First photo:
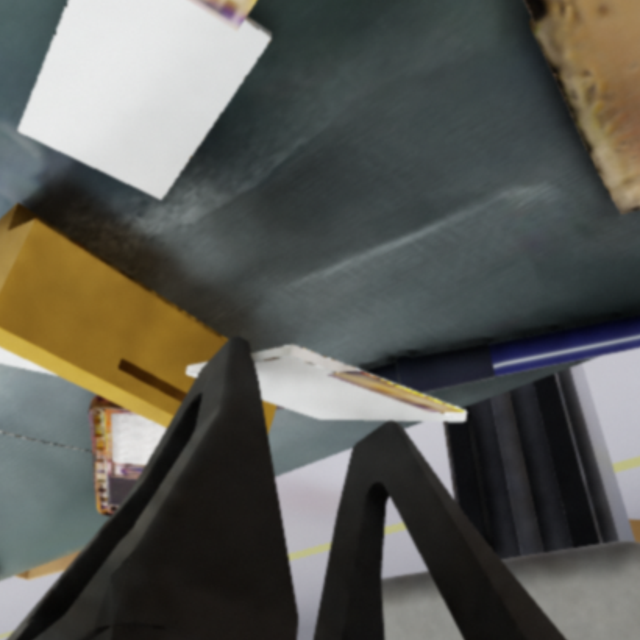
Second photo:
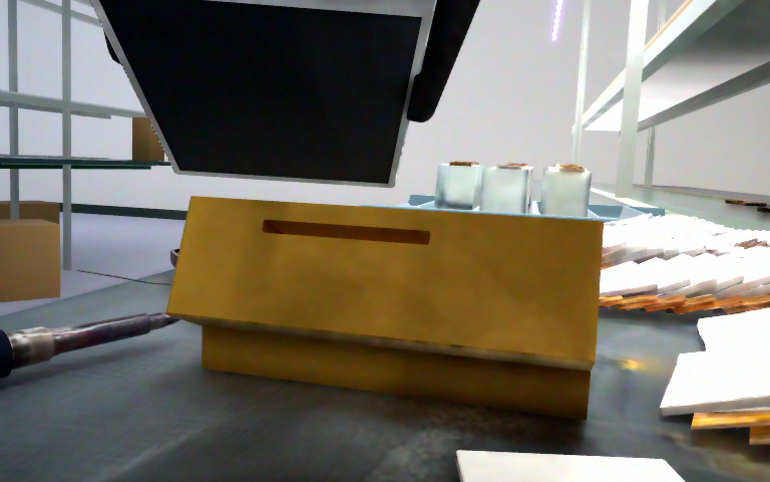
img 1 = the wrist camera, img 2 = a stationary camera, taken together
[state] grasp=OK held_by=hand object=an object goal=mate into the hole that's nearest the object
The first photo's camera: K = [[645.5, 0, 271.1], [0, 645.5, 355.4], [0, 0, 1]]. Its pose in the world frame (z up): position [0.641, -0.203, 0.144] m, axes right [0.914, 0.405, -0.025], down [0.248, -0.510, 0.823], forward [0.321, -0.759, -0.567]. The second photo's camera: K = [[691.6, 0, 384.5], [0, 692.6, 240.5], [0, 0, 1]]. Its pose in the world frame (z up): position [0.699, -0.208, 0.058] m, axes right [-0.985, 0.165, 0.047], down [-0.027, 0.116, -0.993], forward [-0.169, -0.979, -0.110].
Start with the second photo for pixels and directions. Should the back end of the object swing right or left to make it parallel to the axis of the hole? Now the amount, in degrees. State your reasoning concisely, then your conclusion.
Leading end at (286, 176)
30 mm back along its center line: (273, 91)
If it were straight, that would be at (213, 105)
The difference has a component of 55.3 px right
At about 6.24 px/mm, that's 55.3 / 6.24 = 8.9 mm
Its back end leans asin(8.9 / 30) = 17° that way, so its leading end points left
Answer: 17° left
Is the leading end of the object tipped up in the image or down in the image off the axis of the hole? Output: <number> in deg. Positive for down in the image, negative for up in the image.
+4
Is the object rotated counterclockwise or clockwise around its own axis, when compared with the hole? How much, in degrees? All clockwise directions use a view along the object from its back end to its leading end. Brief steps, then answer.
Across its leading end, its midline runs from (176, 170) to (394, 183)
Matched to the hole, that would run from (178, 159) to (393, 194)
So it's rolled about 6° counterclockwise
Answer: 6° counterclockwise
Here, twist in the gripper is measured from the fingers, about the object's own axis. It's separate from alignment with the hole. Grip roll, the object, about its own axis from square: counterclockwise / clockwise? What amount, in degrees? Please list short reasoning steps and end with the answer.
Across its leading end, its midline runs from (176, 170) to (394, 183)
Square in the fingers, that would run from (179, 156) to (393, 196)
So it's rolled about 8° counterclockwise
Answer: 8° counterclockwise
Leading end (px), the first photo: (255, 393)
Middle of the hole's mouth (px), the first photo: (174, 392)
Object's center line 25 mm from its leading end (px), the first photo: (301, 392)
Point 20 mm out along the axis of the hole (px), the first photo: (215, 392)
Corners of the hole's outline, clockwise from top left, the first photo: (121, 357), (224, 413), (221, 423), (117, 368)
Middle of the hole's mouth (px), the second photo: (343, 231)
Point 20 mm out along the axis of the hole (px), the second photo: (316, 205)
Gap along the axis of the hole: 36.9 mm
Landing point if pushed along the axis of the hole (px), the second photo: (342, 231)
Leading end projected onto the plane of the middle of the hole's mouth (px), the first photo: (175, 393)
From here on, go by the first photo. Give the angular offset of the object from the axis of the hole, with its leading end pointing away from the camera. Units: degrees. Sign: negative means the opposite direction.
+18
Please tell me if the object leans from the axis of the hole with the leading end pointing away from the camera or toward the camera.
Away
